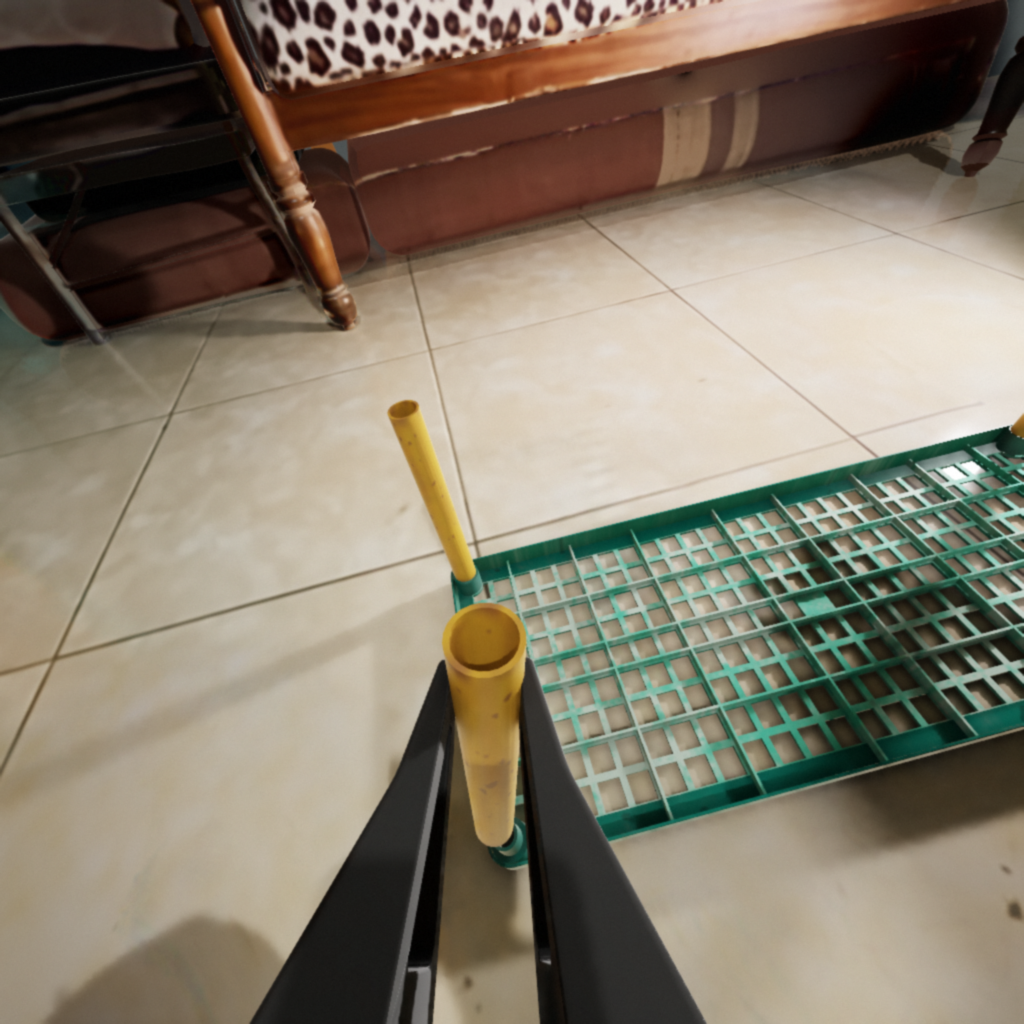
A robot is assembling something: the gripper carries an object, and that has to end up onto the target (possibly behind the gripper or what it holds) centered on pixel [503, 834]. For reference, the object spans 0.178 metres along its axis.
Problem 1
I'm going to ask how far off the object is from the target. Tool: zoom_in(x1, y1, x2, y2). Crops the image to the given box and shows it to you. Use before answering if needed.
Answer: zoom_in(450, 780, 550, 880)
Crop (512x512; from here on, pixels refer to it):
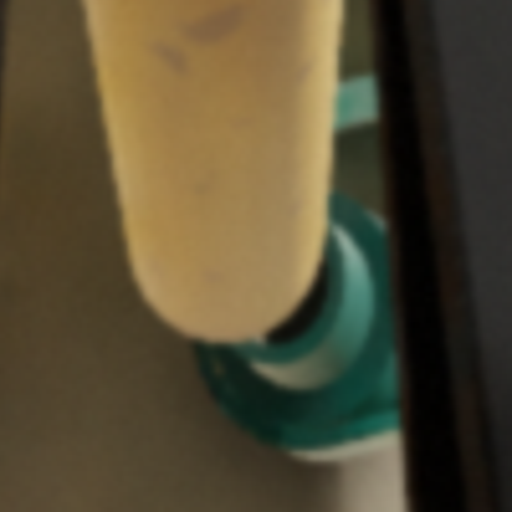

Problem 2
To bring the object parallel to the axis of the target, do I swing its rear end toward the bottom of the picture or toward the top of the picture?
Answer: down

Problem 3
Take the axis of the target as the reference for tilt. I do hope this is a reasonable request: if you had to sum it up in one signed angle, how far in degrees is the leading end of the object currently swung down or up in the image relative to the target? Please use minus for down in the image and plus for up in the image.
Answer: -5°

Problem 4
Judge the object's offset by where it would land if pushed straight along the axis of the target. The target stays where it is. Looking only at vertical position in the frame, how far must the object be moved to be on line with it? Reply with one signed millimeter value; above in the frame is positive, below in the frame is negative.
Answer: -0.7 mm

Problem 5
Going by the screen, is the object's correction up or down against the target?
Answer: The correction is down on the screen.

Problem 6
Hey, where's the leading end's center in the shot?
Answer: [226, 222]

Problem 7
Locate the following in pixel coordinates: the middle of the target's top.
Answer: [275, 278]

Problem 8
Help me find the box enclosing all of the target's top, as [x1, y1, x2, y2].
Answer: [206, 194, 345, 365]

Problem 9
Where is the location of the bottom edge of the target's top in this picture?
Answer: [274, 367]

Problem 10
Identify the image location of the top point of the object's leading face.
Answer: [229, 107]

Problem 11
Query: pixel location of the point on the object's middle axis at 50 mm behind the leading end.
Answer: [218, 77]

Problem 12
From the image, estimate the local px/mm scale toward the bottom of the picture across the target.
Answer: 11.1

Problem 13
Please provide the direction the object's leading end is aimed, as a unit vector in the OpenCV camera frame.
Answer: [-0.01, 0.72, 0.69]

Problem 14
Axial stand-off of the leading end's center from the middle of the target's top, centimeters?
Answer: Hard to tell when looking along the axis: probably 2.70 to 5.90 cm. A look from the side would settle it.

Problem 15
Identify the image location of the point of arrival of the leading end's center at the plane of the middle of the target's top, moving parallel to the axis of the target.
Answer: [280, 270]

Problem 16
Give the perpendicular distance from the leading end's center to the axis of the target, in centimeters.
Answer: 0.09 cm
